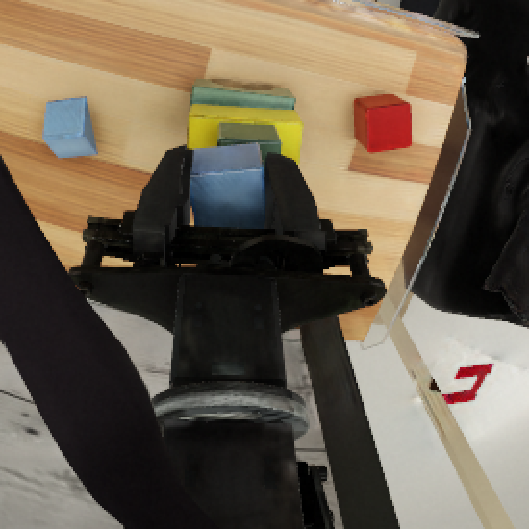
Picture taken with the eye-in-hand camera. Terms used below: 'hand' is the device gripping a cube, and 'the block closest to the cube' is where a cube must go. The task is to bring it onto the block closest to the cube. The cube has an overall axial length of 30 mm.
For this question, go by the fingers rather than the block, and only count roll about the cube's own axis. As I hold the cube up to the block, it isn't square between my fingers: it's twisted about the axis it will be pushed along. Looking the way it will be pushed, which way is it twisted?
Counterclockwise
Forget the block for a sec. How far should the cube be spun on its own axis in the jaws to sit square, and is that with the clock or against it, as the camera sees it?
9 degrees with the clock
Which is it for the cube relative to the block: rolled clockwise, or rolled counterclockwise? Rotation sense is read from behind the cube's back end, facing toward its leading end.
Counterclockwise
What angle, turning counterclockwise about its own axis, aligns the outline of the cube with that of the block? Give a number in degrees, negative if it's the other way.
-9
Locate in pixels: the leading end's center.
[228, 175]
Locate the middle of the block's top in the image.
[248, 170]
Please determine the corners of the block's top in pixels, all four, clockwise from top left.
[217, 137], [282, 141], [277, 200], [214, 197]
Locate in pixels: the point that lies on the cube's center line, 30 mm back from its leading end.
[229, 204]
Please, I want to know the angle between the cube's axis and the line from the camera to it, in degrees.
22 degrees
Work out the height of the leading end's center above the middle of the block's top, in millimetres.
5.8 mm
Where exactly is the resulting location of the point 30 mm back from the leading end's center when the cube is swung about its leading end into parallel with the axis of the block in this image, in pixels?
[229, 203]
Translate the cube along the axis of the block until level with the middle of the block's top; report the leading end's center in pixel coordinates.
[228, 170]
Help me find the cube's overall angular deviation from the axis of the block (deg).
1 degree
